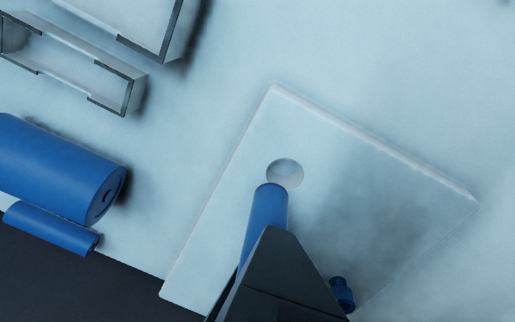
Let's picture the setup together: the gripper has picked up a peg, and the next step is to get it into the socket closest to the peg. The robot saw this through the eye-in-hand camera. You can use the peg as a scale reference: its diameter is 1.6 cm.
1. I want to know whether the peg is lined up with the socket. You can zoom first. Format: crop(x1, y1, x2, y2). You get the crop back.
crop(210, 120, 330, 240)
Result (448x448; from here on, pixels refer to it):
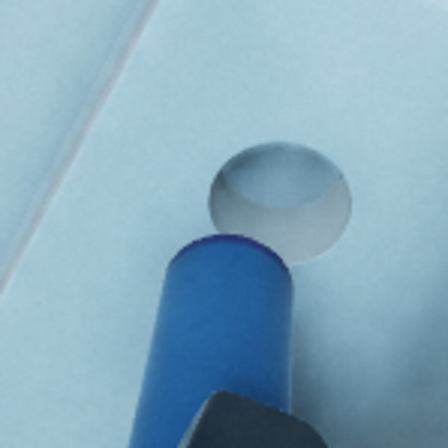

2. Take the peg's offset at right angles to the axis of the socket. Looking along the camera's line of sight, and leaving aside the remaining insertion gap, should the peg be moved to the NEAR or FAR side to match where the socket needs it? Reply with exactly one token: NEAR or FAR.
NEAR

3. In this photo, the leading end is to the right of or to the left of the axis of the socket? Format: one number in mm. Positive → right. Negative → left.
-5.4

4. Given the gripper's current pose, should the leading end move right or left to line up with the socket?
Right

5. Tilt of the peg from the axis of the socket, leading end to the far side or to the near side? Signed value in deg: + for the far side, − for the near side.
-0.5
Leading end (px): (228, 286)
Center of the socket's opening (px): (279, 206)
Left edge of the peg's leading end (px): (164, 280)
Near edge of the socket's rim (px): (285, 143)
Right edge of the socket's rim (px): (350, 212)
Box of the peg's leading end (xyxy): [164, 231, 293, 338]
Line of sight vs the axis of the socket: 30.6°
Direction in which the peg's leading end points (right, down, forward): [0.11, -0.47, 0.87]
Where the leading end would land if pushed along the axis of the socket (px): (229, 281)
